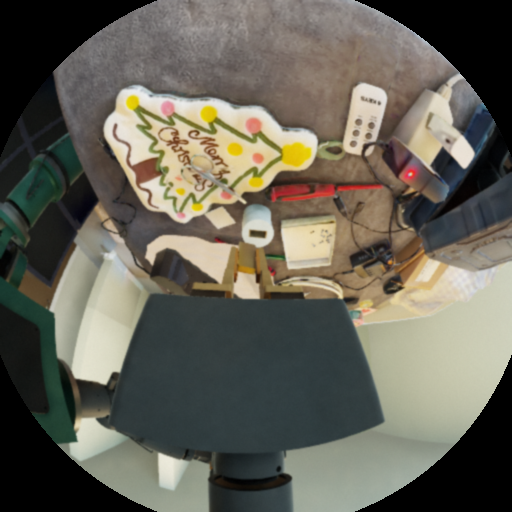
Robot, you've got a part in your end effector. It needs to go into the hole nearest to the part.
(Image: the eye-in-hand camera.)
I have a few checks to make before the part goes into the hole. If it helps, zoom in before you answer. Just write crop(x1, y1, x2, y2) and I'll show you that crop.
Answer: crop(200, 200, 300, 300)
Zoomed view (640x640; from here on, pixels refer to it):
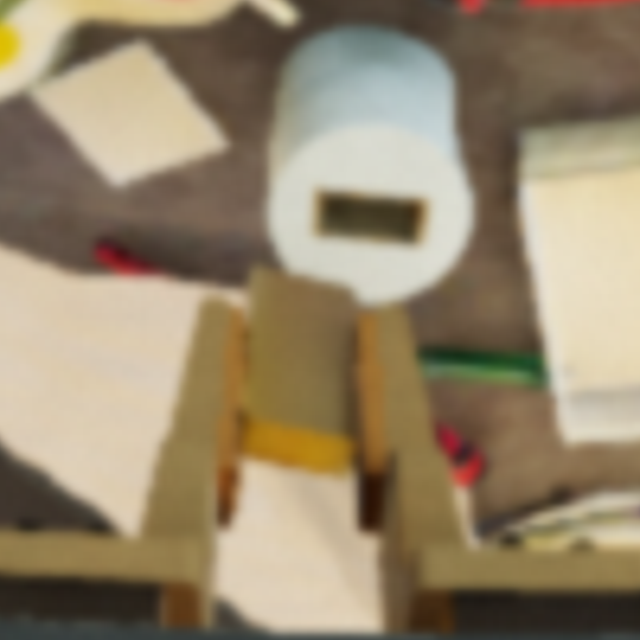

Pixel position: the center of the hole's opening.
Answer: (370, 218)

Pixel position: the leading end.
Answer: (299, 293)

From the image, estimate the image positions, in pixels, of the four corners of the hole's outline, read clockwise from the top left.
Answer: (322, 192), (424, 201), (416, 243), (317, 234)

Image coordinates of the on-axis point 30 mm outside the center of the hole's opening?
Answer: (378, 302)

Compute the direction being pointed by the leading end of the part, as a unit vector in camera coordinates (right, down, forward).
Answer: [-0.05, -0.57, 0.82]

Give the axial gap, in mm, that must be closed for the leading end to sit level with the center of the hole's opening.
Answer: Hard to tell at this size: probably 23 to 46 mm. A closer look would settle it.

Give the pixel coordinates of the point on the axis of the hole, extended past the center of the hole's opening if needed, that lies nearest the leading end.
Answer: (379, 311)

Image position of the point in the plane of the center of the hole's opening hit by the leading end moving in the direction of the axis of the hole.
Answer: (300, 201)

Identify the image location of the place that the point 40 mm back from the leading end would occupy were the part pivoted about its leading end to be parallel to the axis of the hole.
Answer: (299, 447)

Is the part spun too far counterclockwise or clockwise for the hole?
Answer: Clockwise

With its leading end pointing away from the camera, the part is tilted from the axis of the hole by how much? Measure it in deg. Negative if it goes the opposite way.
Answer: 0

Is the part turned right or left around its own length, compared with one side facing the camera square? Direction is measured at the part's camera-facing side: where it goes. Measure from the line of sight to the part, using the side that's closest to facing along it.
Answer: Right

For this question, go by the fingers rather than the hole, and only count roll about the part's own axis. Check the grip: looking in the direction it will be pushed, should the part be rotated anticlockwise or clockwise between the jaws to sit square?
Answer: It should be rotated anticlockwise between the jaws.

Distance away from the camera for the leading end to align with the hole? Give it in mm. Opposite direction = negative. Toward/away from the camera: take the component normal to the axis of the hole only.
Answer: +4.2

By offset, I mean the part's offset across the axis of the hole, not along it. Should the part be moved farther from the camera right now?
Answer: Yes
